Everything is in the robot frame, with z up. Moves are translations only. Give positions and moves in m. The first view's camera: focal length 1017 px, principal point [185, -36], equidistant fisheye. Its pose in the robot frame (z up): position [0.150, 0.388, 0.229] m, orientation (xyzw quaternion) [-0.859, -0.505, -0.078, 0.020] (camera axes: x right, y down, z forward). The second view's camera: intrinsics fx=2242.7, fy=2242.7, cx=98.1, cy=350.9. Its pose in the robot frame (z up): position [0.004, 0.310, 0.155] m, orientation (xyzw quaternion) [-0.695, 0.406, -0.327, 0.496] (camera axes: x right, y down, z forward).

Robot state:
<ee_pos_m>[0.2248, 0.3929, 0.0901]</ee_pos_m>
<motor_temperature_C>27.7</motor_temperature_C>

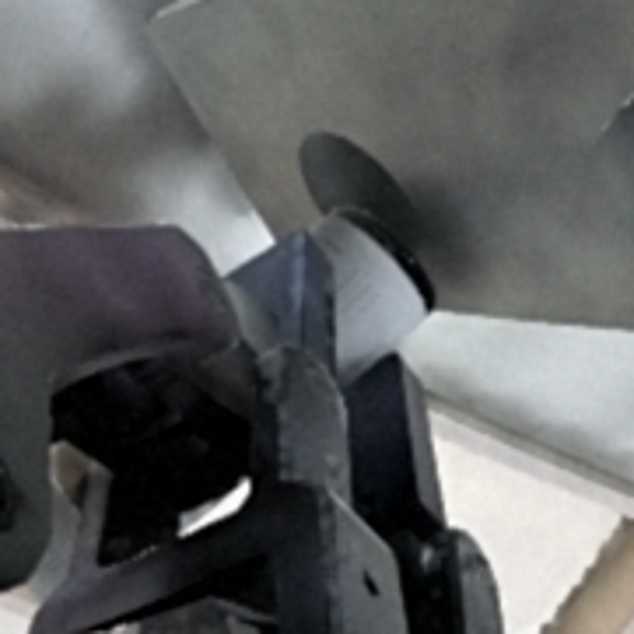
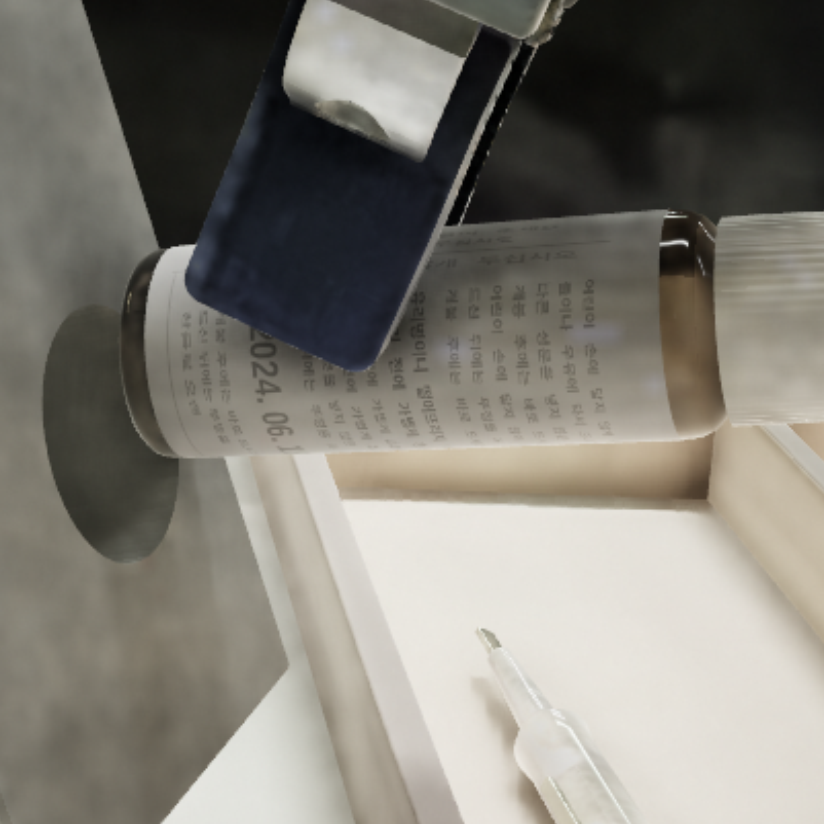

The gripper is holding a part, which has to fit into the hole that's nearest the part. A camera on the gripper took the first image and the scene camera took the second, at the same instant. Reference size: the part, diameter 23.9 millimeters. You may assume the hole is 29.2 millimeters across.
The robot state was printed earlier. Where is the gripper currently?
[0.2248, 0.3929, 0.0901]
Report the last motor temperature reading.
27.7 C
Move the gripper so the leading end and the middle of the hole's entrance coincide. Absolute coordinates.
[0.2173, 0.3936, 0.0826]
